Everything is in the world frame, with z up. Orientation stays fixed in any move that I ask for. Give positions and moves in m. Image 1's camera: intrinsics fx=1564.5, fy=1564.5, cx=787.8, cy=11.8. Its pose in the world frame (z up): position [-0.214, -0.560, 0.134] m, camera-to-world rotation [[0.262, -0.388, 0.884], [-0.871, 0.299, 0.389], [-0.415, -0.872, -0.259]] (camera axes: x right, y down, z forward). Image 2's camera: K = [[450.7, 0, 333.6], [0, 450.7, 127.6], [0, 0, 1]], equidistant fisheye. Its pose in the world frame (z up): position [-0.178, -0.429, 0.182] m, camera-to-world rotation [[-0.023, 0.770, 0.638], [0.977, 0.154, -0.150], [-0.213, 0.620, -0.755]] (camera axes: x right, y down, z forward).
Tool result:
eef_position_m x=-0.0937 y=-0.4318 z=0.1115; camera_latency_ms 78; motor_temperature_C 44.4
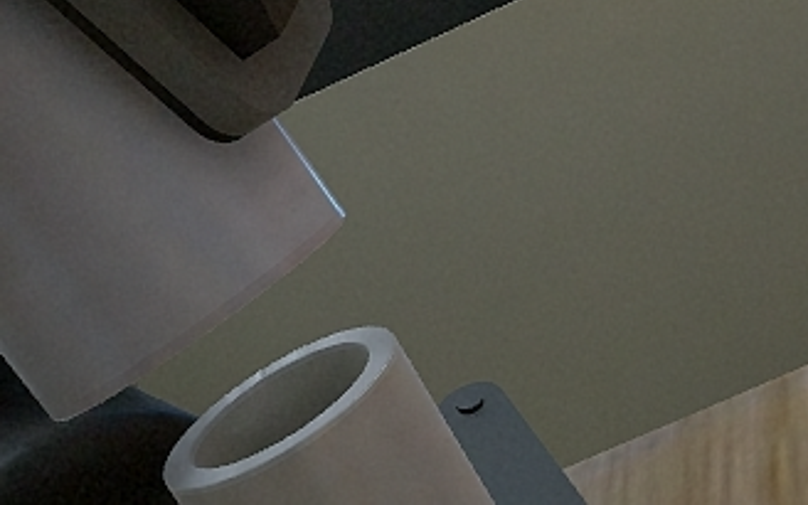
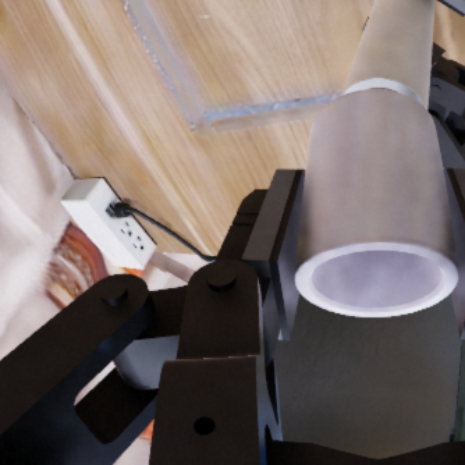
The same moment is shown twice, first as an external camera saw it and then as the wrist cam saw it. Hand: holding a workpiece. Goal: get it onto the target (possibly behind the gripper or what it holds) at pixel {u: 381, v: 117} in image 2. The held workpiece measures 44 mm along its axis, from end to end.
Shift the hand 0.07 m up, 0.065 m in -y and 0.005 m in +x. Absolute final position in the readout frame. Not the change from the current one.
x=-0.0887 y=-0.4968 z=0.1815
